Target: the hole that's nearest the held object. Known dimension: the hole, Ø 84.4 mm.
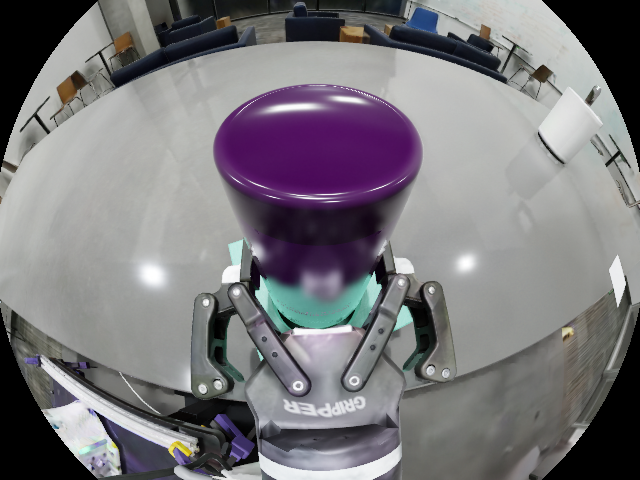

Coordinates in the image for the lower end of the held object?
[316, 282]
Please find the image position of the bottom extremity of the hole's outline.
[316, 338]
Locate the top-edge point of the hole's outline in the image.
[316, 249]
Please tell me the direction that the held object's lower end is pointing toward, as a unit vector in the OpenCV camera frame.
[-0.02, 0.48, 0.88]
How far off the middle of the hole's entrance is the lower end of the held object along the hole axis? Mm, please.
Hard to tell when looking along the axis: probably 0 to 14 mm. A side view would help.
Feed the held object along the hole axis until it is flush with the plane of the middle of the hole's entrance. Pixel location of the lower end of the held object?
[316, 283]
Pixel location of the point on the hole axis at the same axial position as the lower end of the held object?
[316, 290]
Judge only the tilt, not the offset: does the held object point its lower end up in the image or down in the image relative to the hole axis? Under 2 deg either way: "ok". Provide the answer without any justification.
Down
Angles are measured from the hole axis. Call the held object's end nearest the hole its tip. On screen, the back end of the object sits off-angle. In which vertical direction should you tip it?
Down
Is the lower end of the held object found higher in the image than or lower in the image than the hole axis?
Higher
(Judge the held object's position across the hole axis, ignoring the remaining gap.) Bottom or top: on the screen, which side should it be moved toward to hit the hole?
bottom
